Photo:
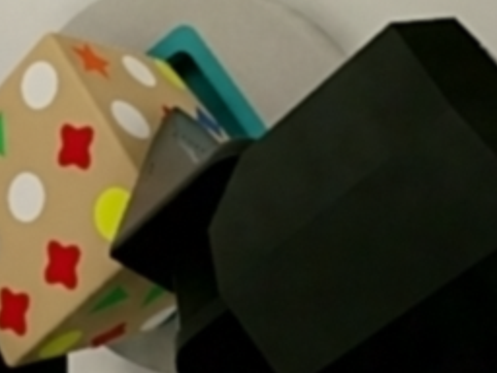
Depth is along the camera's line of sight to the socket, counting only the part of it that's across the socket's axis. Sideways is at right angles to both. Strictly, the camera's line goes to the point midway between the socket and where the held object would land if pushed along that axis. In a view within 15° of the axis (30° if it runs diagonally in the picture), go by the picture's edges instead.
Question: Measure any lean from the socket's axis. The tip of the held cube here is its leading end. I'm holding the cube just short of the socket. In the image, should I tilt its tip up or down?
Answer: Up
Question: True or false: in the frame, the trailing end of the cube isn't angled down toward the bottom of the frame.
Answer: True
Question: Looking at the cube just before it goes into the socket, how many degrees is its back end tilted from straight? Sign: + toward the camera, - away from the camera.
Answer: -3°
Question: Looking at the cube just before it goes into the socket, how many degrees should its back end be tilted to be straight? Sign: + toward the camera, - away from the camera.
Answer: +3°
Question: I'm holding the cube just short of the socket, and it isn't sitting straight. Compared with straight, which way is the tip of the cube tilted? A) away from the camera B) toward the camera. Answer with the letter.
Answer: B
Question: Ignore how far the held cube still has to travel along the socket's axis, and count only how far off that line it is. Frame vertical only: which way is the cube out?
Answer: Toward the bottom
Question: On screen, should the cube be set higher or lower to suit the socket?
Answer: higher
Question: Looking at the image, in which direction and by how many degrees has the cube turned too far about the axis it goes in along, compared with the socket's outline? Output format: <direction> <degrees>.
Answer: counterclockwise 8
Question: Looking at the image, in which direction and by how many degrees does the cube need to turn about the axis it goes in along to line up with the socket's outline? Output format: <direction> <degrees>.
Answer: clockwise 8
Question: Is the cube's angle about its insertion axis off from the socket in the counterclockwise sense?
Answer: Yes.
